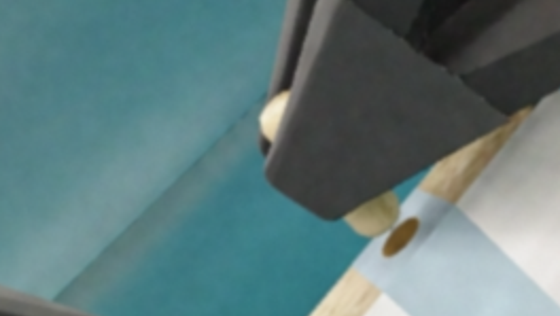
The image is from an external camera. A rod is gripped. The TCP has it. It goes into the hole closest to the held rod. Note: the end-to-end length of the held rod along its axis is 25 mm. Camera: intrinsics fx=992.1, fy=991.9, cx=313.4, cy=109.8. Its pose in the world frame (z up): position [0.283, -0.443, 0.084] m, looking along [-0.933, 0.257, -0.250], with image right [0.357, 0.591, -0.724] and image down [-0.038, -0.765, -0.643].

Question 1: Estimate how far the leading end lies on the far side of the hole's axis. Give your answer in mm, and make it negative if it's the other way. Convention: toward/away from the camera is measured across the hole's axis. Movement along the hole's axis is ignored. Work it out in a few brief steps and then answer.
Leading end at [382, 220], hole at [400, 237]
Gap along the axis ≈ 6.8 mm
Pushed straight in, it lands at [414, 248]
Its miss has a component of 17.8 px to the near side
Scale that way ≈ 2.64 px/mm
Offset = 17.8 / 2.64 = 6.7 mm
Answer: -6.7

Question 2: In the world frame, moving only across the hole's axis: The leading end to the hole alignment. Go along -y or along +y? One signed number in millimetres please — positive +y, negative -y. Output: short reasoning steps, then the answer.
Move toward the bottom of the picture ≈ 0.1 mm, along [-0.23, -0.97, 0.00]
Move to the far side ≈ 6.7 mm, along [-0.97, 0.23, 0.00]
y: 0.1 × -0.97 + 6.7 × 0.23 = 1.4 mm
Answer: 1.4

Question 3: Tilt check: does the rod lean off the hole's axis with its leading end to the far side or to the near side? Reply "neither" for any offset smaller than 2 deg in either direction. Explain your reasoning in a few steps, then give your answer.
If it were straight, the rod would be seen about 68° from end-on
It's seen about 58° from end-on
Its back end leans 68 - 58 = 10° to the near side, so its leading end points to the far side
Answer: far side

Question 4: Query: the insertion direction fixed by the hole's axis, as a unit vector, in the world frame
[0.00, 0.00, -1.00]

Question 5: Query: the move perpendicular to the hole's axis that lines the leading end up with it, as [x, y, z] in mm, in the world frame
[-6.6, 1.4, 0.0]

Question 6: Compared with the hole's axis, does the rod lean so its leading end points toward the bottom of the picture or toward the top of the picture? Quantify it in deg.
down, 5 deg

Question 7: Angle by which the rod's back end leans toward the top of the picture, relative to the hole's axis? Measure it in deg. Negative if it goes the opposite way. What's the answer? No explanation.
5
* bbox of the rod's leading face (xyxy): [361, 199, 404, 241]
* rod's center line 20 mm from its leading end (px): [299, 130]
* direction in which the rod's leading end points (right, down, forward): [0.61, 0.67, 0.42]
